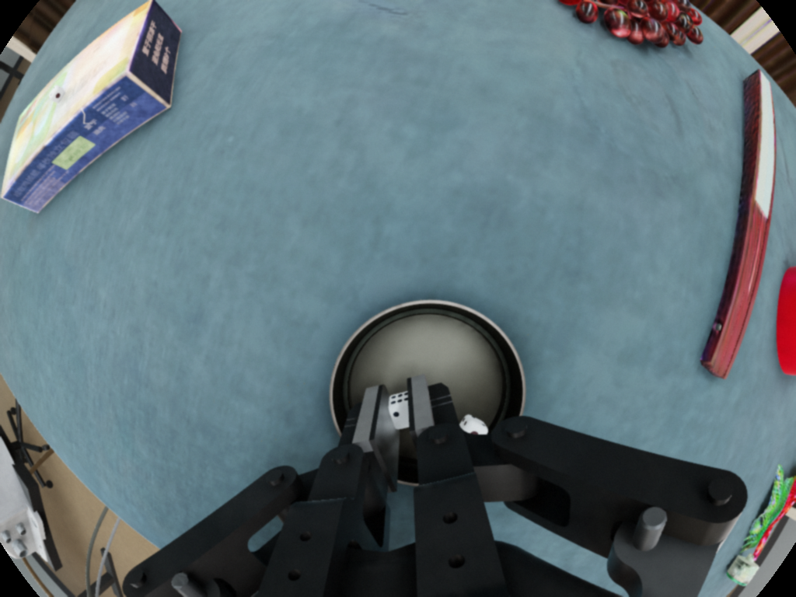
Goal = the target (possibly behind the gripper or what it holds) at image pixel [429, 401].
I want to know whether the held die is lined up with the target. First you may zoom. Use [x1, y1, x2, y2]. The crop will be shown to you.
[220, 200, 580, 560]
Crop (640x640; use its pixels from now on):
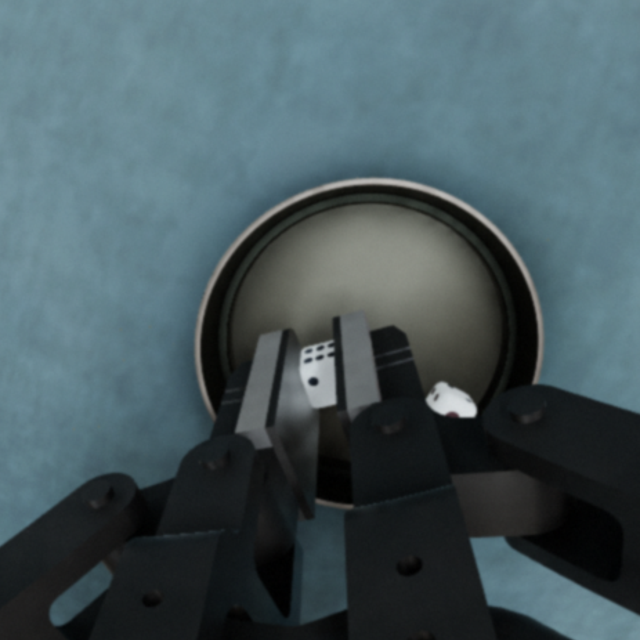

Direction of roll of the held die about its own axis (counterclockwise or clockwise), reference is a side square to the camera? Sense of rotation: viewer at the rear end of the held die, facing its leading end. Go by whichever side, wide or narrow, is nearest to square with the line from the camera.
Counterclockwise

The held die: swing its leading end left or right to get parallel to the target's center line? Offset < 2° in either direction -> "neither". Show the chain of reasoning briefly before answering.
Leading end at (327, 360)
10 mm back along its center line: (327, 385)
If it were straight, that would be at (326, 374)
The difference has a component of 0.0 px left
At about 4.85 px/mm, that's 0.0 / 4.85 = 0.0 mm
Its rear end leans asin(0.0 / 10) = 0° that way
Final answer: neither

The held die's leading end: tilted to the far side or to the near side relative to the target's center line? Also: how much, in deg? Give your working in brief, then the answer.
If it were straight, the held die would be seen about 17° from end-on
It's seen about 31° from end-on
Its rear end leans 31 - 17 = 14° to the far side, so its leading end points to the near side
Final answer: Near side, 14°

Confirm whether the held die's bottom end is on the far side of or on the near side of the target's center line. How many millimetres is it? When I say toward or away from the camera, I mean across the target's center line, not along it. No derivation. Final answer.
Near side, 1.3 mm

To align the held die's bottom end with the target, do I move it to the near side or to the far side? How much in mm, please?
Far side, 1.3 mm

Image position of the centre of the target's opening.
(372, 358)

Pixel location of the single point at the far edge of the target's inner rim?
(378, 505)

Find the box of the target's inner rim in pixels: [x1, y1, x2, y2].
[200, 184, 537, 505]

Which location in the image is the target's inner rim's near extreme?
(361, 184)

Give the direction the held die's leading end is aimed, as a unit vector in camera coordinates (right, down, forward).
[0.02, -0.22, 0.98]

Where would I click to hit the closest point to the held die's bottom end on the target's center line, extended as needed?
(372, 363)

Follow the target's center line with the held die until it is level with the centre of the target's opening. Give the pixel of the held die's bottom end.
(328, 355)
